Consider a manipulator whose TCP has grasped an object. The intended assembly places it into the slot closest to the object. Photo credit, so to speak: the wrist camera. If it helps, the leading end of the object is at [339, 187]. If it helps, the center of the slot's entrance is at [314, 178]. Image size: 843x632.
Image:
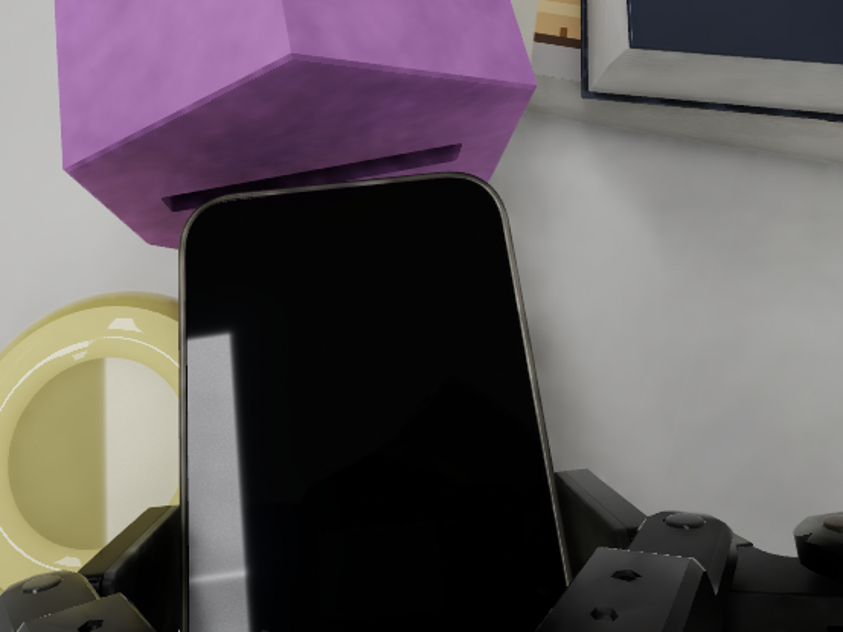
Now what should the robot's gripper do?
Swing the object's tail end 6° right, pivoting on its leading end. Move the object 5 mm left and 13 mm away from the camera. Then push it straight in.
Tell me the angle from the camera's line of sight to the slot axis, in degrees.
69
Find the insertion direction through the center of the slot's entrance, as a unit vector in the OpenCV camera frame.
[-0.19, -0.92, 0.33]
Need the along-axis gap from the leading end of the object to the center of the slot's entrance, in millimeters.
8
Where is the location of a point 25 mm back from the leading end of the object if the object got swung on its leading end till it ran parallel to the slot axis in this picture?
[360, 292]
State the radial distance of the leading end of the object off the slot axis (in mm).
14
